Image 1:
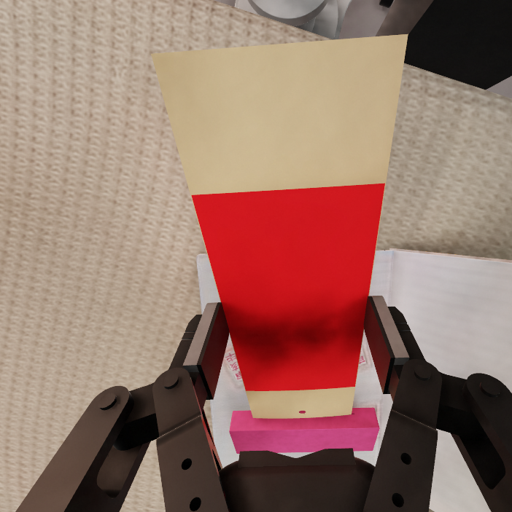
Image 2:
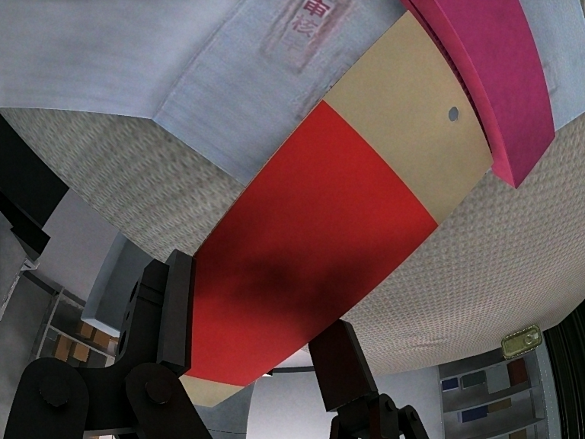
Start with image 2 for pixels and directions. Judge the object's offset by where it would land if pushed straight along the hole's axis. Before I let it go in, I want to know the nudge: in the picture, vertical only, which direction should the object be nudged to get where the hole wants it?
Up
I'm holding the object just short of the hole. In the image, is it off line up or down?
down
